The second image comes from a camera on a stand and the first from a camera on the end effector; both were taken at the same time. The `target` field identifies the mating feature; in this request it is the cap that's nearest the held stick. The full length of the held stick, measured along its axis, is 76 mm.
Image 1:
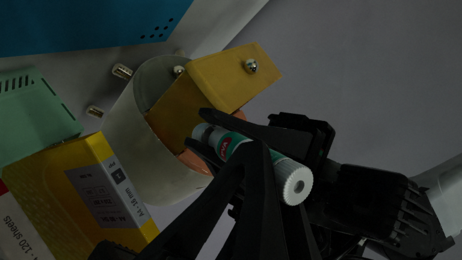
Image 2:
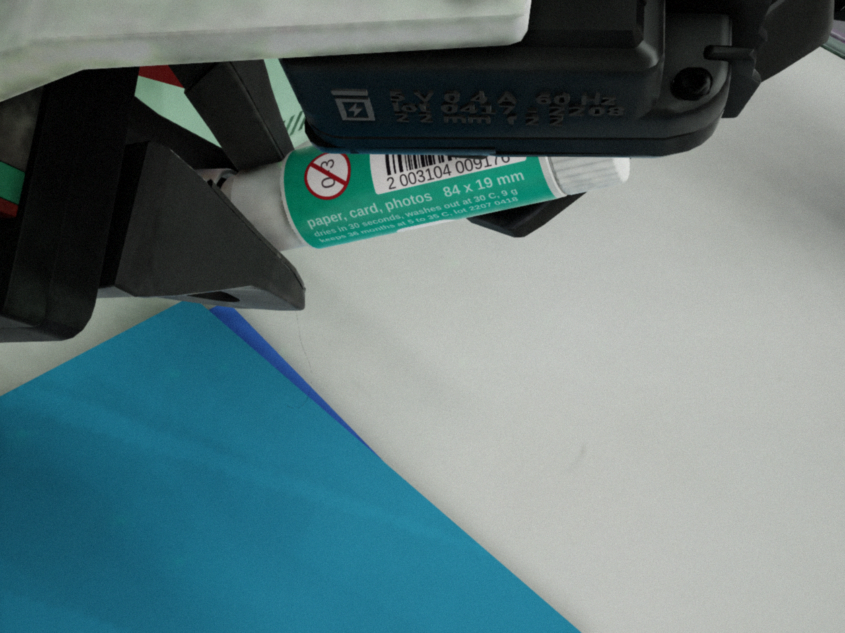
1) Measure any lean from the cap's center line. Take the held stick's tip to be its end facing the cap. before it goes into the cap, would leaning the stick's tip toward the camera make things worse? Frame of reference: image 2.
no

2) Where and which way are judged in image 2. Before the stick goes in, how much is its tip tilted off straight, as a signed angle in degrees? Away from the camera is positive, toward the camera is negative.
+6.2°

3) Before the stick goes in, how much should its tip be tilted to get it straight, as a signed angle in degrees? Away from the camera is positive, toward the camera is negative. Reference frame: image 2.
-6.2°

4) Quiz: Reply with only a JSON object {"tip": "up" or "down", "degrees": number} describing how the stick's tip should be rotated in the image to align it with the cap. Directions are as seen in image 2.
{"tip": "up", "degrees": 11.2}

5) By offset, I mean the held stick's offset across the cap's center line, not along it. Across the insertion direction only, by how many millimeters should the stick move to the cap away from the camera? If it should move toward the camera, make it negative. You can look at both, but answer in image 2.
+1.5 mm
